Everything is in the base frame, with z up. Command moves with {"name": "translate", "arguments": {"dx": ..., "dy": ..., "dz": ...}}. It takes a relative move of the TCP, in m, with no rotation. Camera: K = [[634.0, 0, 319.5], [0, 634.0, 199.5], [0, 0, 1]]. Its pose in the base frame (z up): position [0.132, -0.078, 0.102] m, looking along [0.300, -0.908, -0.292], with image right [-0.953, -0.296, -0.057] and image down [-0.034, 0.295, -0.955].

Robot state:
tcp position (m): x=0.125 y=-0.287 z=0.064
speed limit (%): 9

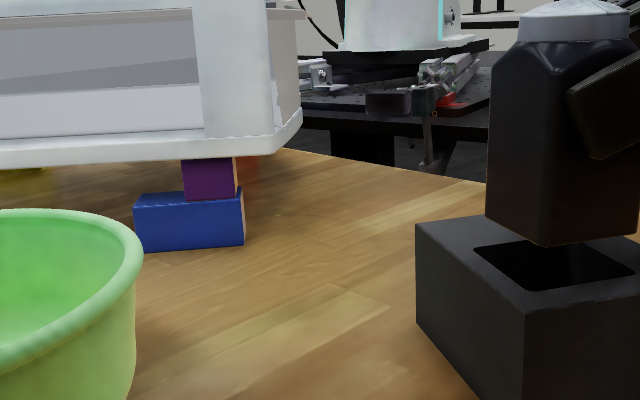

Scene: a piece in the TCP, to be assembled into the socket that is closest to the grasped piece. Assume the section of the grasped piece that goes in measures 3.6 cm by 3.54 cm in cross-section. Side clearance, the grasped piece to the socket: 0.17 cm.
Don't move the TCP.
{"name": "translate", "arguments": {"dx": 0.000, "dy": 0.000, "dz": 0.000}}
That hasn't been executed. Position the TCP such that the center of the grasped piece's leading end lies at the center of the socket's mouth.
{"name": "translate", "arguments": {"dx": 0.002, "dy": 0.000, "dz": -0.013}}
